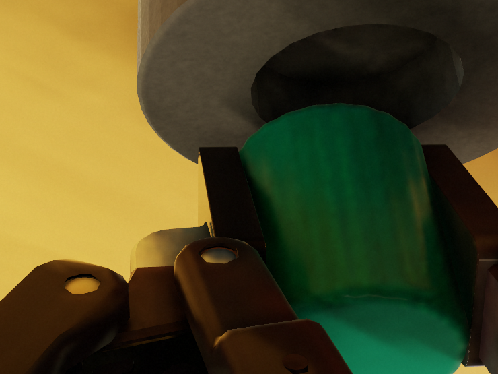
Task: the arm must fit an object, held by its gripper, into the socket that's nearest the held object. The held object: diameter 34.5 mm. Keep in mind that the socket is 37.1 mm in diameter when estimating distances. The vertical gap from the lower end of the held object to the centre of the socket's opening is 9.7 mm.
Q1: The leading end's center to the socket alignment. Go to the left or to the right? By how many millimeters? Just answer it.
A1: 7.2 mm right
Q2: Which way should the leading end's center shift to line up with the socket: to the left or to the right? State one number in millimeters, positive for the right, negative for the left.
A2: 7.2
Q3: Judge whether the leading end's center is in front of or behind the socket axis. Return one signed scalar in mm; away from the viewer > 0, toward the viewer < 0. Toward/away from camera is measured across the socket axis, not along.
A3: 9.6
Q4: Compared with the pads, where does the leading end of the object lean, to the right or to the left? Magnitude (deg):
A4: 2° right
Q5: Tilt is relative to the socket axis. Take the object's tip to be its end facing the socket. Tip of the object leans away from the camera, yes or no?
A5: Yes
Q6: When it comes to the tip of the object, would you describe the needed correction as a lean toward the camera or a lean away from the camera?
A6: Toward
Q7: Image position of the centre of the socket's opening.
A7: [355, 88]
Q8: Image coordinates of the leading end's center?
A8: [326, 167]
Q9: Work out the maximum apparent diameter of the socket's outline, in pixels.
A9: 214
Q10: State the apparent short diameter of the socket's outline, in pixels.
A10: 117
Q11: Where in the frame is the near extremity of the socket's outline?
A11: [348, 25]
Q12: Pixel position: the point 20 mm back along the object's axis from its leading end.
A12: [342, 258]
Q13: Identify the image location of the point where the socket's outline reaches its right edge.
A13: [463, 74]
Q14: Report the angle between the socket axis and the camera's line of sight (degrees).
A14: 57
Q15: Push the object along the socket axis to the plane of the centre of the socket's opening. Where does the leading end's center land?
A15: [320, 121]
